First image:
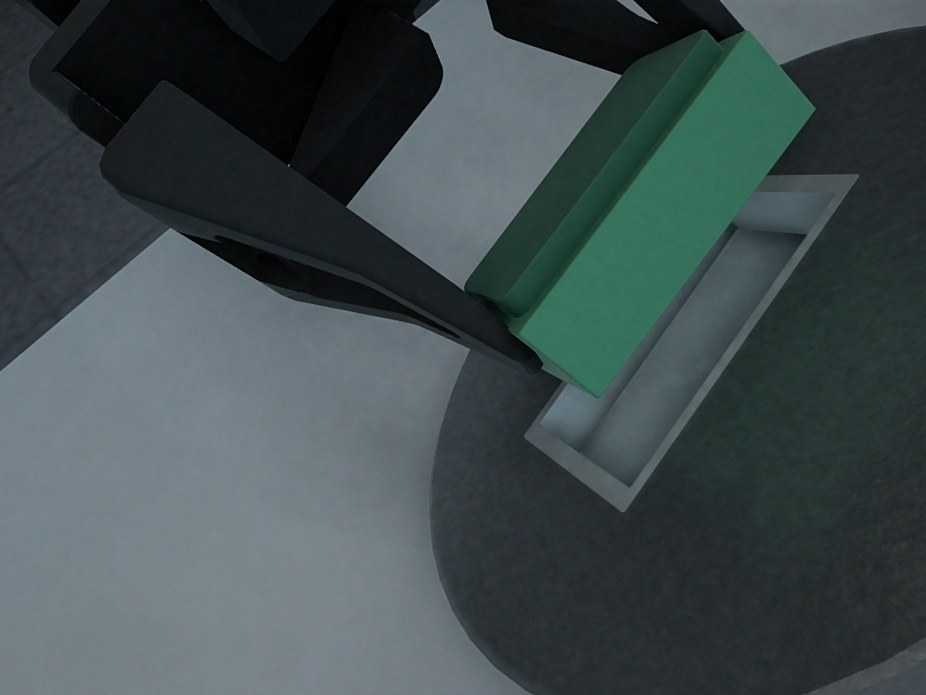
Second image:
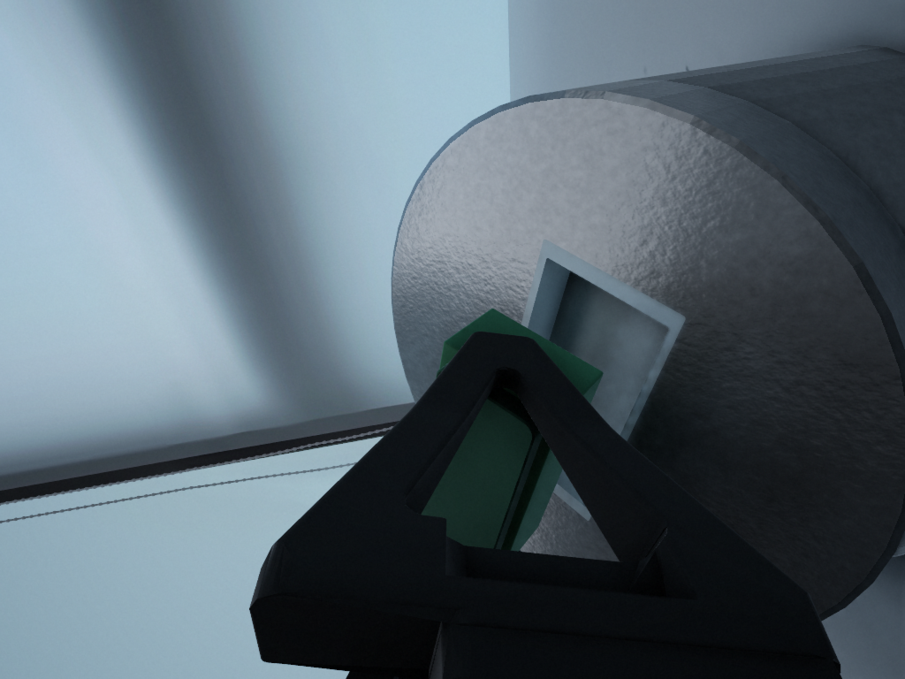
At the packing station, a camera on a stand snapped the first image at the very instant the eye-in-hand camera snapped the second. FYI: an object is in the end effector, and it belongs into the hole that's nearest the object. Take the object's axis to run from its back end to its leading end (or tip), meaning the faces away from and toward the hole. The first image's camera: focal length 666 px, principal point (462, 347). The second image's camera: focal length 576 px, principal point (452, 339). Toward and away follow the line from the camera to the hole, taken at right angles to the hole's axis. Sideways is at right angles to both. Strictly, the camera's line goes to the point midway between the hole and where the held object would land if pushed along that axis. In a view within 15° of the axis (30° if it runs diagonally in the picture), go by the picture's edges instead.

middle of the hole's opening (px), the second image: (568, 391)
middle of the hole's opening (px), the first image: (671, 321)
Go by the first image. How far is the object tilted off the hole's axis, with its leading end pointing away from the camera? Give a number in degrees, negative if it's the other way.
-7
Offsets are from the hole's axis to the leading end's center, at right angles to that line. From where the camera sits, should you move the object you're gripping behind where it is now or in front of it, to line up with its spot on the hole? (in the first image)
Behind
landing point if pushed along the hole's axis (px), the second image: (551, 403)
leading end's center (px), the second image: (517, 427)
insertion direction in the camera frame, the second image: [0.71, -0.36, 0.61]
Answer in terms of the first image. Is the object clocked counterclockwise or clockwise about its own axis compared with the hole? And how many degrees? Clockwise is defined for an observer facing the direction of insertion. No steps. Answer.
clockwise, 1 degree
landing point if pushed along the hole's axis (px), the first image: (703, 295)
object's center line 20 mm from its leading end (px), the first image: (588, 183)
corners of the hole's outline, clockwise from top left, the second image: (546, 257), (669, 327), (586, 507), (498, 435)
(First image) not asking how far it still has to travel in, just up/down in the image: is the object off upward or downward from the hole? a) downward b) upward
b
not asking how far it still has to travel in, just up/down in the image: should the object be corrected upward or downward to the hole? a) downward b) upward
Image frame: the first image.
a
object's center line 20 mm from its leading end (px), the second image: (473, 470)
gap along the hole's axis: 15.4 mm
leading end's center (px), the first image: (659, 250)
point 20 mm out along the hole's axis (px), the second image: (522, 424)
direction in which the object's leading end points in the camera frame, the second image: [0.62, -0.43, 0.66]
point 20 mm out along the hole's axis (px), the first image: (612, 264)
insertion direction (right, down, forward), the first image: [0.72, 0.54, 0.43]
